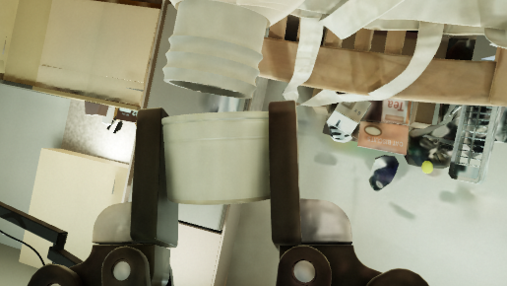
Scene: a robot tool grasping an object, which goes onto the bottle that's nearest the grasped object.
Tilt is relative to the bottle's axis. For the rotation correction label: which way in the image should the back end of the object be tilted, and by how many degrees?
Left, 14°
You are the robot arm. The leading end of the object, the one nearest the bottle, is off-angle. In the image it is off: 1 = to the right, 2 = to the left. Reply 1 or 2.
2
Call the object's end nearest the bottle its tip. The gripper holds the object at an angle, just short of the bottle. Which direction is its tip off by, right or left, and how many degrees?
Left, 14 degrees
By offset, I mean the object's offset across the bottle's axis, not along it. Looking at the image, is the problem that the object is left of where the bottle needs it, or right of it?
It's right of it.
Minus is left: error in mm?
4.4 mm
